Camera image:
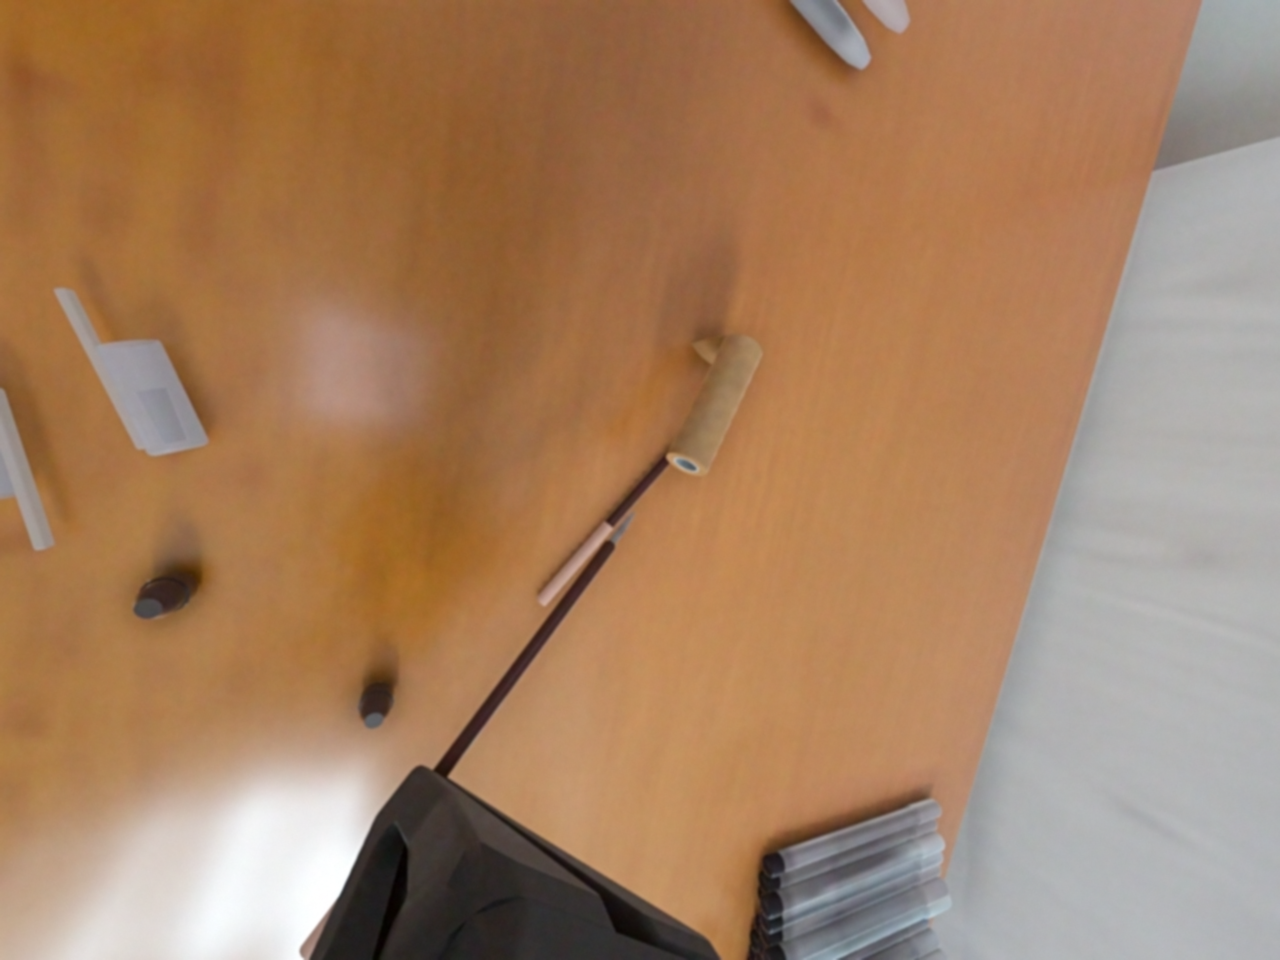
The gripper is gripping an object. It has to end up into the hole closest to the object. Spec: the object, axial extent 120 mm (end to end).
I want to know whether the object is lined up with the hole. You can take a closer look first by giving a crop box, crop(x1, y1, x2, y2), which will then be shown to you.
crop(560, 400, 750, 590)
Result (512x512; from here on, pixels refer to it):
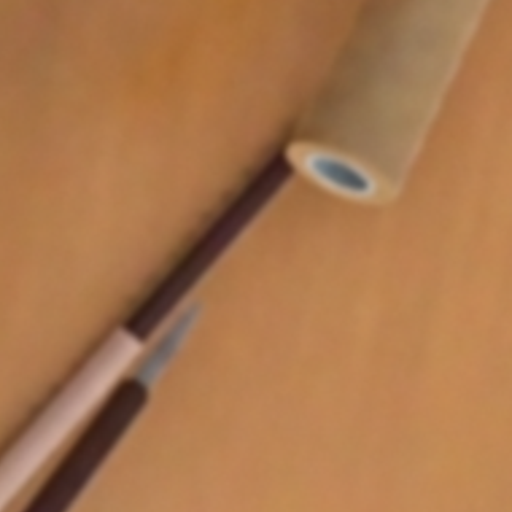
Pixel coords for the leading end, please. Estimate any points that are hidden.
[201, 300]
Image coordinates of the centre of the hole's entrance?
[339, 174]
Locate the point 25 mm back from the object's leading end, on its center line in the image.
[57, 493]
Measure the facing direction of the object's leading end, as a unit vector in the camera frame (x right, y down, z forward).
[0.58, -0.76, 0.28]
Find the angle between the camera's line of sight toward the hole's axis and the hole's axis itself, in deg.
70 degrees
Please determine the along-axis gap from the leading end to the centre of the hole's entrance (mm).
19.3 mm
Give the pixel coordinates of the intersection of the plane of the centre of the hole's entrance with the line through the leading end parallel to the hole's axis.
[277, 148]
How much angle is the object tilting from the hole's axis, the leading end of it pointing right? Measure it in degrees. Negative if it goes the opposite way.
10
